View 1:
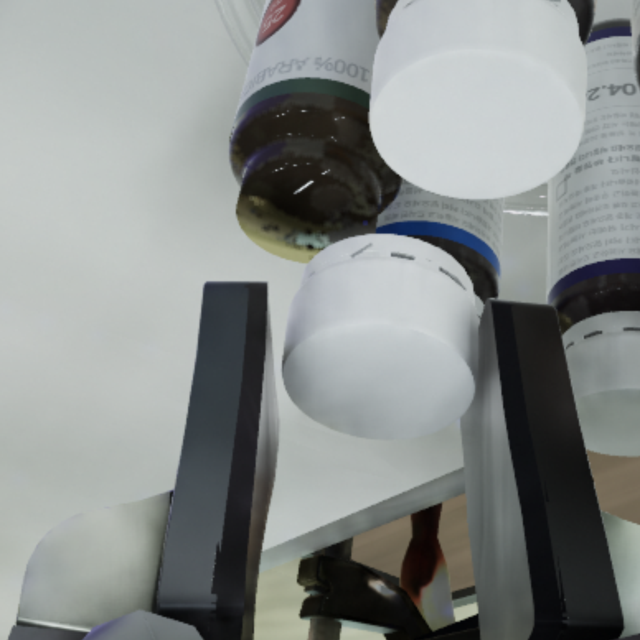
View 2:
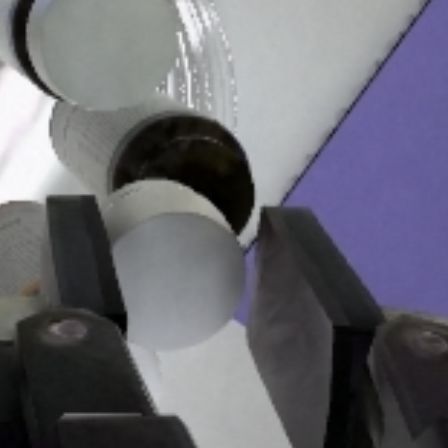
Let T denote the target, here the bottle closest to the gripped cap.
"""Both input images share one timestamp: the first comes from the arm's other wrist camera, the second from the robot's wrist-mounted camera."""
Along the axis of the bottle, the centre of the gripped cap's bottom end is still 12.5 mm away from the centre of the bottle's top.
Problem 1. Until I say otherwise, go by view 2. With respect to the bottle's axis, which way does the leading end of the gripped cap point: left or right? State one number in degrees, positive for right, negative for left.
1
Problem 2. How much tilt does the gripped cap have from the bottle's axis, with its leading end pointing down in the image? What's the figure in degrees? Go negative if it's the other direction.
-8
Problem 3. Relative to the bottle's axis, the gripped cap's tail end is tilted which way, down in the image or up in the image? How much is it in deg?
down, 8°
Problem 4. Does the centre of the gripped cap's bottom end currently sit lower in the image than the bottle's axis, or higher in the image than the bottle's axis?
lower
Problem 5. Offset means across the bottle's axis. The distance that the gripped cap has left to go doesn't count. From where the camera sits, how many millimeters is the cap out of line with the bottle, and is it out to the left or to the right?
11 mm, to the left
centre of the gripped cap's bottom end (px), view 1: (386, 296)
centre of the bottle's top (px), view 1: (305, 221)
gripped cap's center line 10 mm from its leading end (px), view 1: (380, 362)
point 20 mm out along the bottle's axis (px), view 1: (280, 353)
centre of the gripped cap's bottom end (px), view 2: (149, 244)
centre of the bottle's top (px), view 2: (199, 198)
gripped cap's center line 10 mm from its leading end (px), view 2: (166, 272)
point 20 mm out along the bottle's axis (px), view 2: (242, 230)
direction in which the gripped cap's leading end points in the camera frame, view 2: [-0.11, -0.30, 0.95]
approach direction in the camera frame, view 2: [-0.13, -0.17, 0.98]
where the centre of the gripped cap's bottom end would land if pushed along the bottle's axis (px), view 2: (128, 223)
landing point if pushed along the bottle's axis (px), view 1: (396, 214)
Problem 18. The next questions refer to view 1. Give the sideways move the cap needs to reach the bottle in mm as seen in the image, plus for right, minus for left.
-11 mm
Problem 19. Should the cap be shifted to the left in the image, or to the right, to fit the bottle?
It should be shifted to the left.
